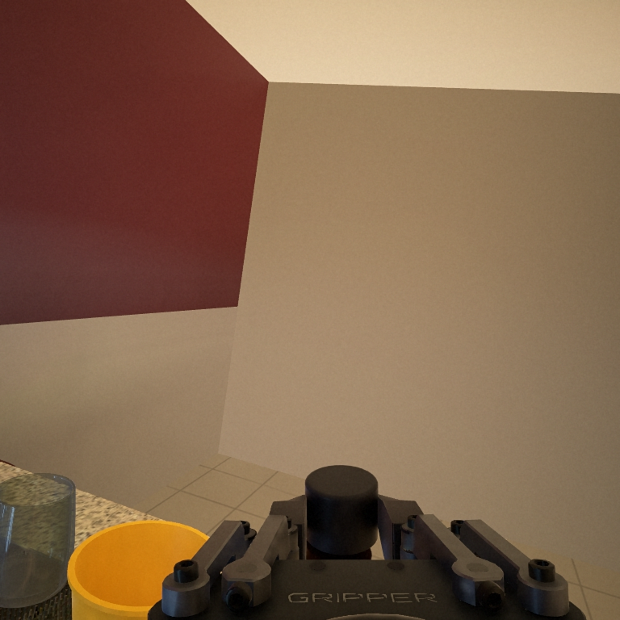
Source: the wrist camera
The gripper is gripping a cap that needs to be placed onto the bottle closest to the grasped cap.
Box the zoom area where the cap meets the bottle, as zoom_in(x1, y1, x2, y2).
zoom_in(240, 420, 400, 580)
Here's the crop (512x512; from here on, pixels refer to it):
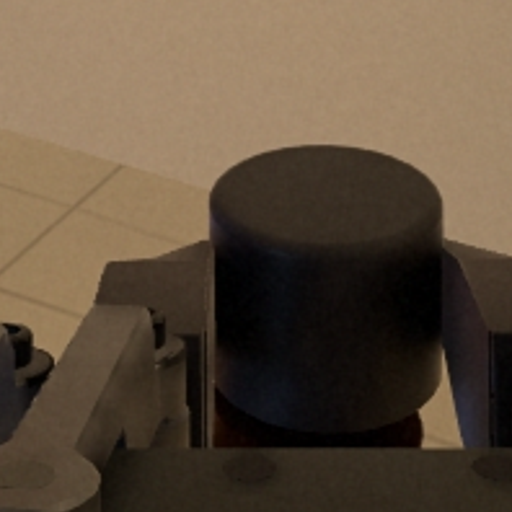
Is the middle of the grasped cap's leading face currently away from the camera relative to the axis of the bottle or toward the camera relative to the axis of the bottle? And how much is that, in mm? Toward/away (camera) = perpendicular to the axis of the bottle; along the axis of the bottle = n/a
away, 4.7 mm
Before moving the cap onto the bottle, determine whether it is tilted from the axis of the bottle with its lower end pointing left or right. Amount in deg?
right, 9°
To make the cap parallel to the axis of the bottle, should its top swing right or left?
right
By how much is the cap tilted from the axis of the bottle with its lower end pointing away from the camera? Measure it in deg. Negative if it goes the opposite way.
3
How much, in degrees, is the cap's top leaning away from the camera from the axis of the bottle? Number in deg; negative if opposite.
-3
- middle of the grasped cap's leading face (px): (325, 362)
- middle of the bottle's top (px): (318, 403)
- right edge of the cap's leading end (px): (442, 371)
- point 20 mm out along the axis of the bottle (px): (342, 258)
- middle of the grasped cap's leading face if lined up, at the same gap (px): (322, 380)
